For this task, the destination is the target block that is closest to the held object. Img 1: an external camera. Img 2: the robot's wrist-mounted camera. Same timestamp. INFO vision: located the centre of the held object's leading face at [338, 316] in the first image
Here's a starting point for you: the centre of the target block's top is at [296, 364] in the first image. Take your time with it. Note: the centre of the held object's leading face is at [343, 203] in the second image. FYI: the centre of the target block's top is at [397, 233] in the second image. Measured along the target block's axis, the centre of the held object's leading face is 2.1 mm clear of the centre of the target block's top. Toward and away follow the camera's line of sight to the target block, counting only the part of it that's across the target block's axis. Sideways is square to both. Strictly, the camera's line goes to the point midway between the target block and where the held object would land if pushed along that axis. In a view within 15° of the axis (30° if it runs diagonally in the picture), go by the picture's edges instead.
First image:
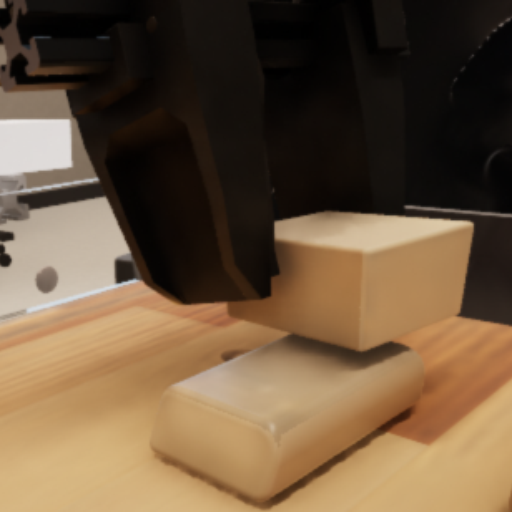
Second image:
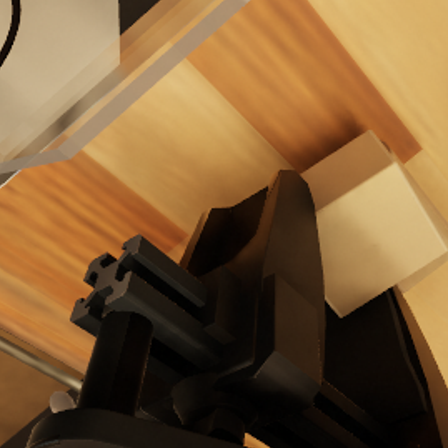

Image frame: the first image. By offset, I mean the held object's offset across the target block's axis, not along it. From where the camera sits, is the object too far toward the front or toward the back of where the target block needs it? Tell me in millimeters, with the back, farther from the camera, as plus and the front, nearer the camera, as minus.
+20 mm
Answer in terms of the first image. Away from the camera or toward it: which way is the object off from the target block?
away
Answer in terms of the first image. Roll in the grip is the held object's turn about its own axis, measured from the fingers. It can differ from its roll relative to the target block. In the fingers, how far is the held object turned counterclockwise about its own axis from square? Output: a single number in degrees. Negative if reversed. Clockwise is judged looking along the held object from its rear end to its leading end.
-6
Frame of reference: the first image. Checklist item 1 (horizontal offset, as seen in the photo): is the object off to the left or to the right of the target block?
Right
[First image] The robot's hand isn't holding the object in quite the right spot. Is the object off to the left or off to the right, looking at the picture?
It's off to the right.
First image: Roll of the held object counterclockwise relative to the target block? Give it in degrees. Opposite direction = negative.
-6
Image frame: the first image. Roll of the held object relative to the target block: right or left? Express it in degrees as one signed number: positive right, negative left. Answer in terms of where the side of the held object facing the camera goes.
-6
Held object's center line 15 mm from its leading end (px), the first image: [345, 232]
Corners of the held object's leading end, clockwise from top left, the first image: [225, 317], [320, 288], [460, 315], [362, 353]
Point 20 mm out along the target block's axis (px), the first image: [306, 239]
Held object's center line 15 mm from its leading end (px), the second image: [364, 241]
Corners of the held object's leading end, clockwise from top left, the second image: [260, 198], [370, 127], [418, 208], [319, 271]
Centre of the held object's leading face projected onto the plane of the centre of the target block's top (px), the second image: [340, 198]
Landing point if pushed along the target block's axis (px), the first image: [337, 327]
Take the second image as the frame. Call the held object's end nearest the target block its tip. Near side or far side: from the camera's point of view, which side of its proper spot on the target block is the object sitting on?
Near side
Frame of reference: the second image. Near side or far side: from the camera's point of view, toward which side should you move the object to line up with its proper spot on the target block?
Far side
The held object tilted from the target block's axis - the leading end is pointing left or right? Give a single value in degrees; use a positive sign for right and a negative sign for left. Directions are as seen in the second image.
1
